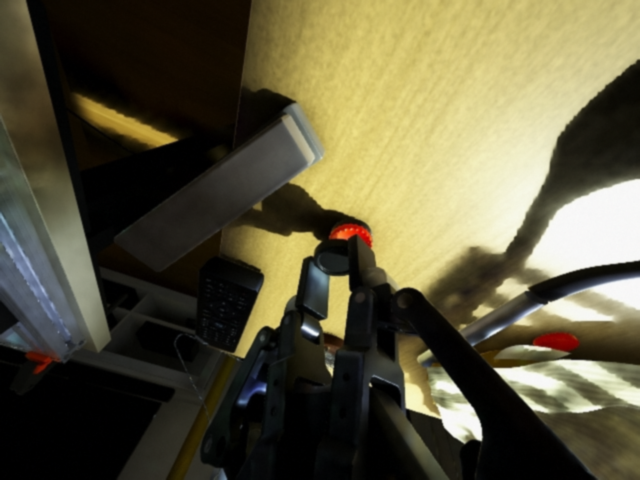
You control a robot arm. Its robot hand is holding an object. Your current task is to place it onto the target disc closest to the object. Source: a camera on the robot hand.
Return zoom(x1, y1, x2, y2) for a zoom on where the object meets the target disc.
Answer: zoom(290, 200, 410, 320)
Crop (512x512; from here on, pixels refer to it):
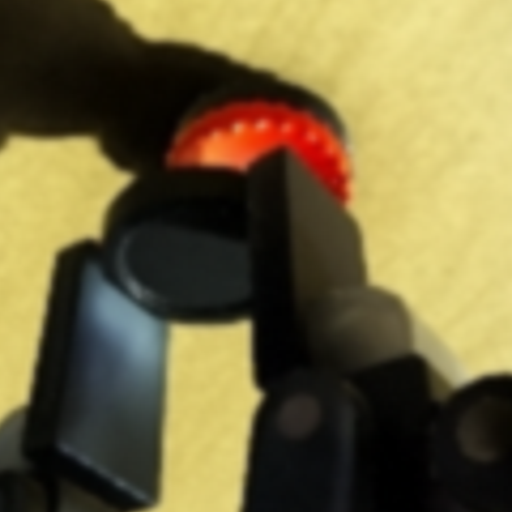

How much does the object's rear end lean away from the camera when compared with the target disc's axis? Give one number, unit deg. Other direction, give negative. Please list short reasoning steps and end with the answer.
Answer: If it were straight, the object would be seen about 42° from end-on
It's seen about 50° from end-on
Its rear end leans 50 - 42 = 8° away from the camera, so its leading end points toward the camera
Answer: 8

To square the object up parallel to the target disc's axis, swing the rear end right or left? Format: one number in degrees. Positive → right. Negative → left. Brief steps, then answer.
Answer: Leading end at (202, 234)
10 mm back along its center line: (202, 285)
If it were straight, that would be at (198, 279)
The difference has a component of 4.1 px right
At about 6.73 px/mm, that's 4.1 / 6.73 = 0.6 mm
Its rear end leans asin(0.6 / 10) = 3° that way, so its leading end points left
Answer: -3

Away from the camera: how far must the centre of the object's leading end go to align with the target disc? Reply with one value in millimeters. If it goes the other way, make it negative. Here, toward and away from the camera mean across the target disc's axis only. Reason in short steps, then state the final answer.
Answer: Leading end at (202, 234), target disc at (255, 197)
Gap along the axis ≈ 13.5 mm
Pushed straight on, it lands at (207, 181)
Its miss has a component of 13.7 px toward the camera
Scale that way ≈ 4.56 px/mm
Offset = 13.7 / 4.56 = 3.0 mm
Answer: 3.0
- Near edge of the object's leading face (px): (205, 162)
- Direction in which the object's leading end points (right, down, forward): [0.07, -0.71, 0.70]
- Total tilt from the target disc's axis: 9°
